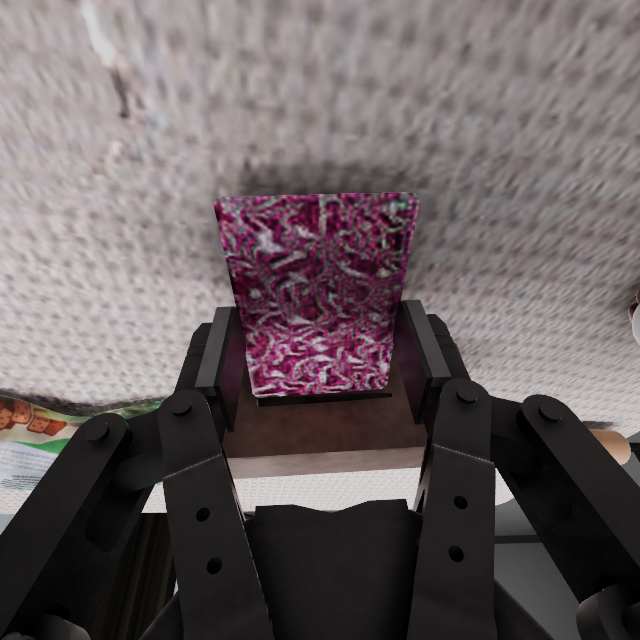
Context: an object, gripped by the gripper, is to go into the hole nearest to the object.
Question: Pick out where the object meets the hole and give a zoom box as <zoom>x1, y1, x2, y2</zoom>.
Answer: <zoom>140, 170, 520, 550</zoom>
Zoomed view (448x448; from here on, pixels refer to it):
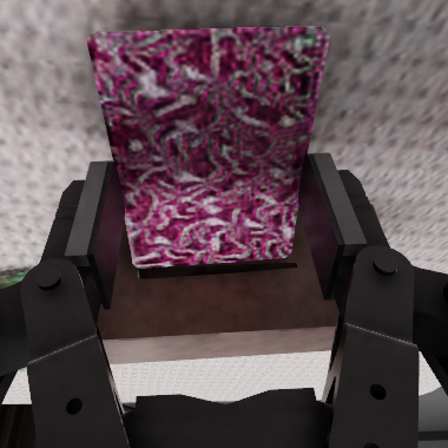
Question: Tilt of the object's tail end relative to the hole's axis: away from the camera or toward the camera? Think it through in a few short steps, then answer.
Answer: Leading end at (212, 263)
50 mm back along its center line: (210, 154)
If it were straight, that would be at (217, 173)
The difference has a component of 19.9 px away from the camera
At about 2.66 px/mm, that's 19.9 / 2.66 = 7.5 mm
Its tail end leans asin(7.5 / 50) = 9° that way, so its leading end points toward the camera
Answer: Away
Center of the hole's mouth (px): (218, 270)
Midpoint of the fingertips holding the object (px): (211, 186)
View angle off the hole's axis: 28 degrees
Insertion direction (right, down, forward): [-0.03, 0.64, 0.77]
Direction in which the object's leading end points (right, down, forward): [0.01, 0.75, 0.66]
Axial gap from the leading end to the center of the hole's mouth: 5.8 mm
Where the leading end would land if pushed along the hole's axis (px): (212, 270)
